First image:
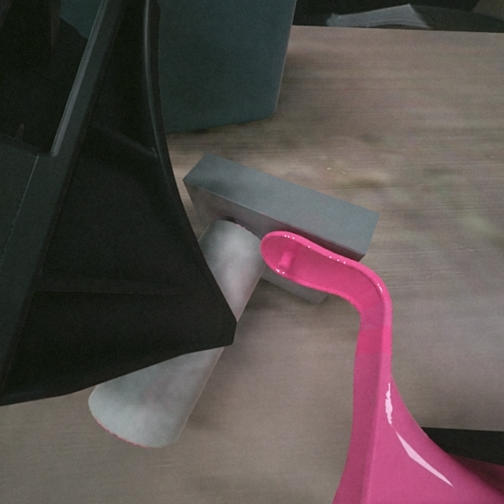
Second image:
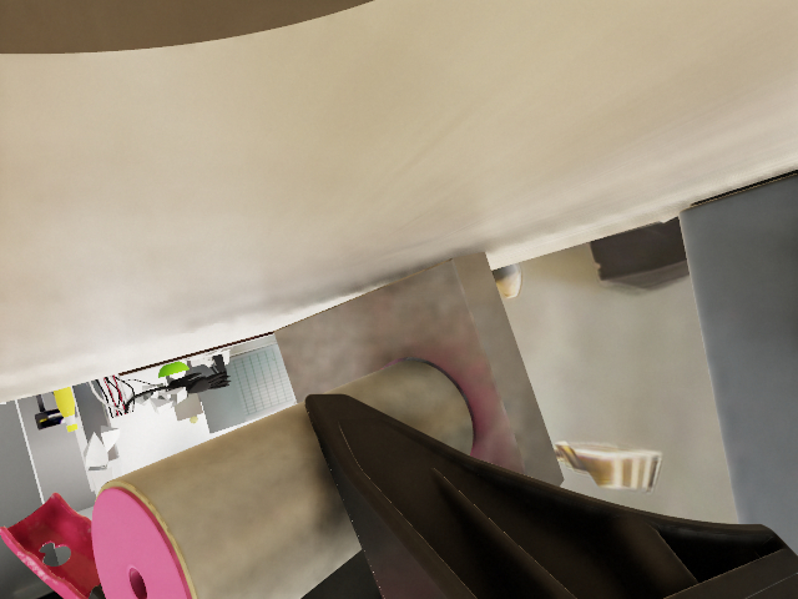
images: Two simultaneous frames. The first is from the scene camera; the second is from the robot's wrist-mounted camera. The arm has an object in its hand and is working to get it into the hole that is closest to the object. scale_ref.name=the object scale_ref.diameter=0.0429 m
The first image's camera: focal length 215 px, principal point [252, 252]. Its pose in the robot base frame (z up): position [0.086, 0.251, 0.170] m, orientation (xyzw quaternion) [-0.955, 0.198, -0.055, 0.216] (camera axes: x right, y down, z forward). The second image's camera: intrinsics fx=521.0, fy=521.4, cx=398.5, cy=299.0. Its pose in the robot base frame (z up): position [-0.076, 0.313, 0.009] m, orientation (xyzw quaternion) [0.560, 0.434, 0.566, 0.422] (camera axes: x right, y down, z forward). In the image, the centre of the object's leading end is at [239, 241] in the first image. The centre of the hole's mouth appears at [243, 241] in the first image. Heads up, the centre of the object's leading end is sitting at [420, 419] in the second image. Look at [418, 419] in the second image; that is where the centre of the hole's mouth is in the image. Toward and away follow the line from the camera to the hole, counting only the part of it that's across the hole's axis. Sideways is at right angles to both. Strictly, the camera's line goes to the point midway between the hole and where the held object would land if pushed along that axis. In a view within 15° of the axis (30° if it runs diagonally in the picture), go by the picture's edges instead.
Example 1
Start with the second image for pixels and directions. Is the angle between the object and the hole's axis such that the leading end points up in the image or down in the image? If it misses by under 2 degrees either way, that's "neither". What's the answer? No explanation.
neither
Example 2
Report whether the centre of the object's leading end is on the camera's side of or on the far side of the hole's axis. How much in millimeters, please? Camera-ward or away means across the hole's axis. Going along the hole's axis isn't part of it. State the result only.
camera's side, 2 mm
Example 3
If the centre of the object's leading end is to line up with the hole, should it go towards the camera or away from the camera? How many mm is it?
away, 2 mm
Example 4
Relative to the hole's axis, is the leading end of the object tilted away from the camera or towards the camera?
towards
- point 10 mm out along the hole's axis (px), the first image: [235, 253]
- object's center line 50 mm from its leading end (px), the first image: [196, 314]
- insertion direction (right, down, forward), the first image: [0.48, -0.79, 0.39]
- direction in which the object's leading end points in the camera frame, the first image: [0.45, -0.81, 0.39]
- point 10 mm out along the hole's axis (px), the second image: [402, 429]
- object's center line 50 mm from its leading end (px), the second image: [317, 479]
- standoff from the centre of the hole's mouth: 1 mm
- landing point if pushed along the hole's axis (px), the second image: [423, 418]
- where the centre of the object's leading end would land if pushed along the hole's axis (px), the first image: [240, 240]
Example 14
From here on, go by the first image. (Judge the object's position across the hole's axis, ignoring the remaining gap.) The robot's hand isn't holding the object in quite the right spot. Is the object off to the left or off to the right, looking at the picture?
It's off to the left.
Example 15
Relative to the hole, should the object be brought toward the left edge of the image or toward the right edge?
It should be brought toward the right edge.
